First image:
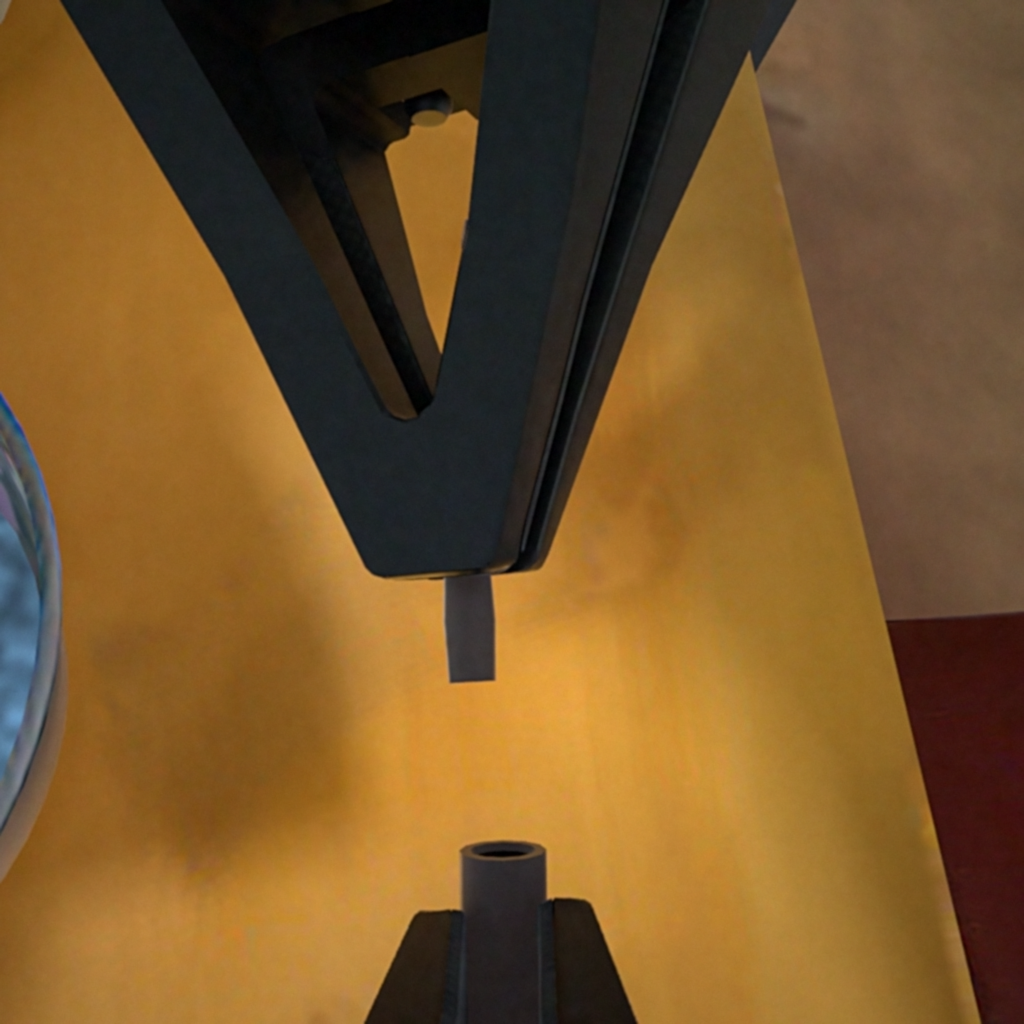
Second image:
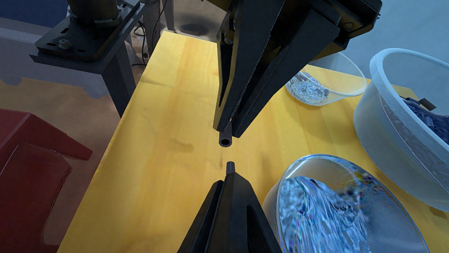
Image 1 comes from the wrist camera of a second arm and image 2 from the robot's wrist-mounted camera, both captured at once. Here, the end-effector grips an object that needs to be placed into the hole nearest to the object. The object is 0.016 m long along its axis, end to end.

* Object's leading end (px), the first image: (472, 682)
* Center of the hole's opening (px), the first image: (502, 850)
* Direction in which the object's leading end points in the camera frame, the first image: [0.05, 0.98, -0.17]
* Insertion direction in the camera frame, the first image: [0.00, 0.99, -0.10]
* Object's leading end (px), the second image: (230, 163)
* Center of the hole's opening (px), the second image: (225, 142)
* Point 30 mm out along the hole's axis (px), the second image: (223, 185)
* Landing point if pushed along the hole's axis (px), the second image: (230, 142)
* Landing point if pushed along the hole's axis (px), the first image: (471, 854)

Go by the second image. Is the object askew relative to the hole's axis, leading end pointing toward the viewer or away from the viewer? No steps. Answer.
Toward

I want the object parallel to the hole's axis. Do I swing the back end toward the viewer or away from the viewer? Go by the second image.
Toward

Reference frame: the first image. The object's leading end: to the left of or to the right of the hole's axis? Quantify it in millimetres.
Left, 3 mm
